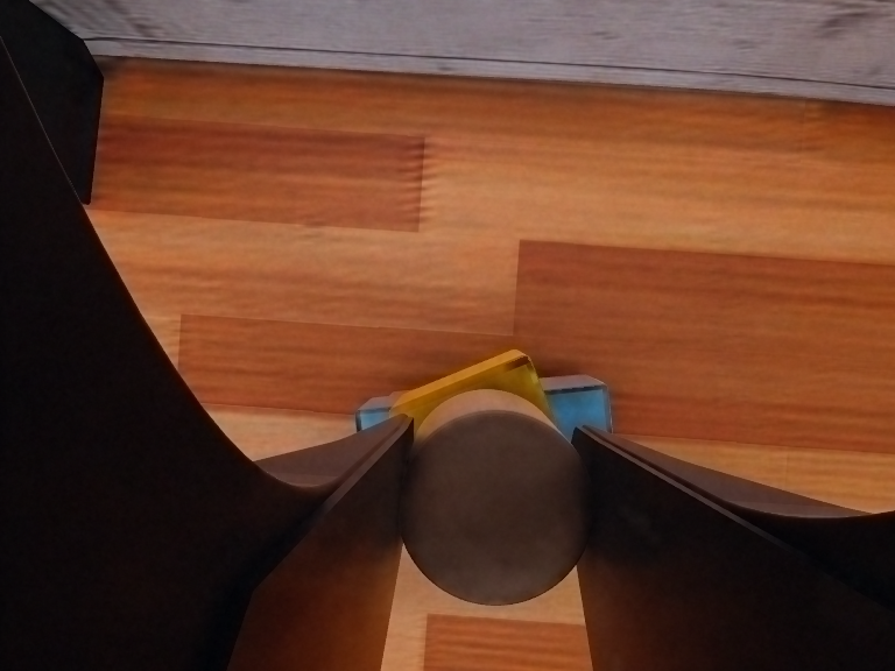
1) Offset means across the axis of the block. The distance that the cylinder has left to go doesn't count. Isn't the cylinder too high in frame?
No
